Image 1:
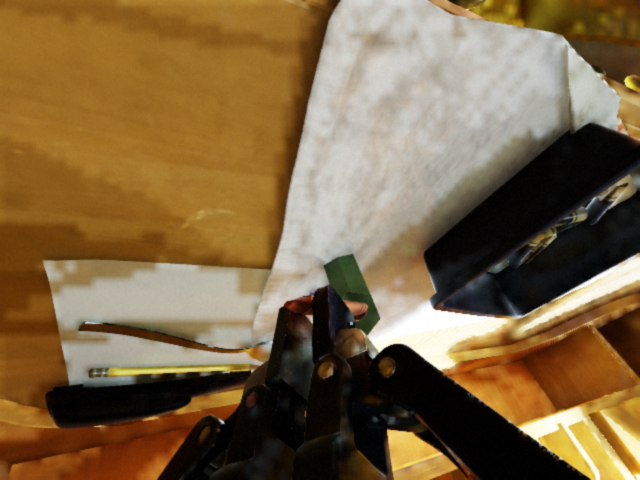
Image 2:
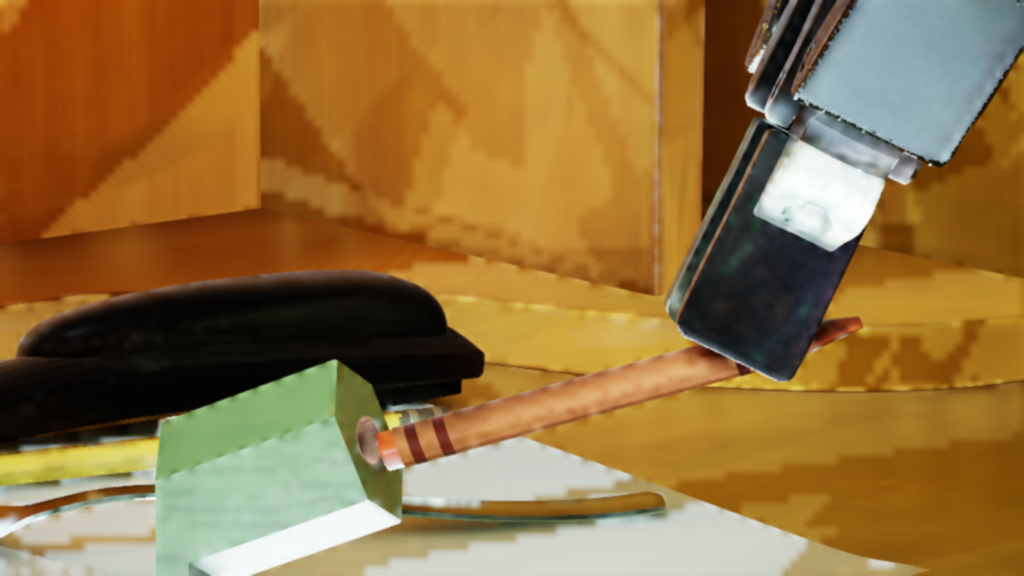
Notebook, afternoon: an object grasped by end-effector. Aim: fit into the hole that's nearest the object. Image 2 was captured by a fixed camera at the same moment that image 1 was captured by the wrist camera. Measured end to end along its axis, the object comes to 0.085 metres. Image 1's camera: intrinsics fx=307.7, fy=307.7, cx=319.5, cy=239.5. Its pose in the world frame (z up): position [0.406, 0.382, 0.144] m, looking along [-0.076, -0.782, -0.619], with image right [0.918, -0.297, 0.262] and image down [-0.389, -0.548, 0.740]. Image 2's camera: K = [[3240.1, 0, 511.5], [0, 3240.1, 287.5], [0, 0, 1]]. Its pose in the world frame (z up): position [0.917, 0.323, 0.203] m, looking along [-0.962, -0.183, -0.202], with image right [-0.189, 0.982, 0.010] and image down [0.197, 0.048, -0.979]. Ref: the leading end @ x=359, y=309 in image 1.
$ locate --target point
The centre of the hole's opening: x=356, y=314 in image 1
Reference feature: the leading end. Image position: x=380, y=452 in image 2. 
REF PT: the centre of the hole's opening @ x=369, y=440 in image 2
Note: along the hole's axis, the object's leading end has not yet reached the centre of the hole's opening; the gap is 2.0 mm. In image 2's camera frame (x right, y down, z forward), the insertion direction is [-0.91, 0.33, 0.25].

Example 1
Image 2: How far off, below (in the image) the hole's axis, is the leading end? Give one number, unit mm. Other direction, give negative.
+2.6
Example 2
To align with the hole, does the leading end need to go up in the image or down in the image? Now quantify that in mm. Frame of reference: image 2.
Up, 2.6 mm
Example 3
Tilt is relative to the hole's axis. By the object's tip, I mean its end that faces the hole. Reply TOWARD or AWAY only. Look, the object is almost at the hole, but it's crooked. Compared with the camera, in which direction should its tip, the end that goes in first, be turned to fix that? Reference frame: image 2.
AWAY
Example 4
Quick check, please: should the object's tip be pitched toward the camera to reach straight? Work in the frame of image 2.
No
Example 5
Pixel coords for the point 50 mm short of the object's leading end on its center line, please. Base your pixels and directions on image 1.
x=325, y=306
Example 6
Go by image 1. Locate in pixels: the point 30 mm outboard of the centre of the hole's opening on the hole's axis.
x=352, y=314
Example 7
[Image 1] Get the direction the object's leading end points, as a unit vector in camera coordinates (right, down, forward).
[0.43, 0.22, 0.87]
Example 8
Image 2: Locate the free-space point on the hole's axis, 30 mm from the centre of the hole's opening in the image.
x=529, y=383
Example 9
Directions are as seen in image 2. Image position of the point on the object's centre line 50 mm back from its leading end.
x=664, y=374
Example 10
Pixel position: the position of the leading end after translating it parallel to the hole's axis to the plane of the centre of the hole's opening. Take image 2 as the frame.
x=369, y=456
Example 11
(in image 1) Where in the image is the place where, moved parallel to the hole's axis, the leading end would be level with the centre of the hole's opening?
x=359, y=309
